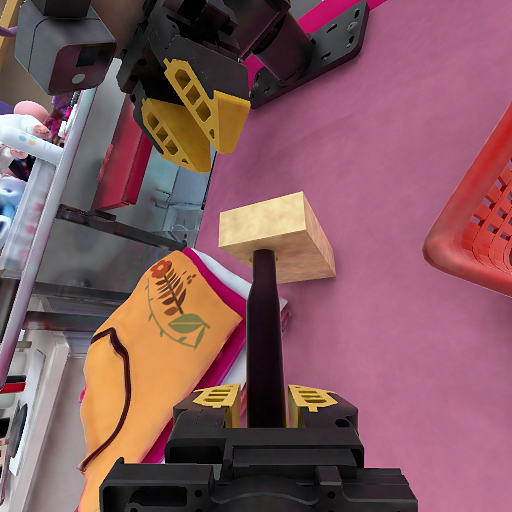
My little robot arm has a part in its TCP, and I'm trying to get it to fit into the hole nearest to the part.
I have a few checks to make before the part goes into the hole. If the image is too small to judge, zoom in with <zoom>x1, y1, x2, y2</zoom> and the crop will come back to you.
<zoom>180, 210, 340, 370</zoom>
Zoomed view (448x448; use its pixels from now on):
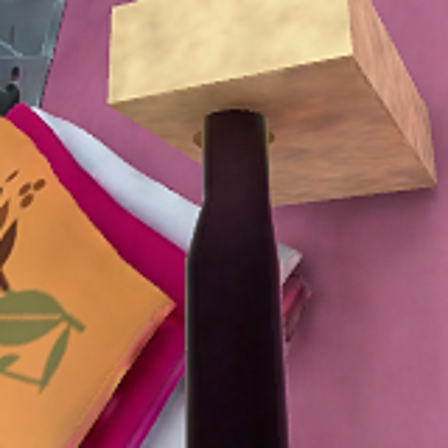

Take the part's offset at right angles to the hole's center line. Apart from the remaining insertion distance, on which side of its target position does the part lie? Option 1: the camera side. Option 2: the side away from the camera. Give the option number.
1

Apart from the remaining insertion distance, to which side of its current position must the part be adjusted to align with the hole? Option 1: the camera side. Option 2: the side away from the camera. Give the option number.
2

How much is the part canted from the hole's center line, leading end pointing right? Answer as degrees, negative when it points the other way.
1

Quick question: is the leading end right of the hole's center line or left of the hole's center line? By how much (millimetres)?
Right, 0.4 mm

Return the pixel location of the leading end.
(234,118)

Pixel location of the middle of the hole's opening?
(233,139)

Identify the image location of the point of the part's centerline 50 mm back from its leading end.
(234,306)

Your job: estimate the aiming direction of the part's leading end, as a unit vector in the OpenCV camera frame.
[0.01, -0.94, 0.35]

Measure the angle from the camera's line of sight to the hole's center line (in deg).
70°

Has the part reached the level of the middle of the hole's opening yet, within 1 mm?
Yes
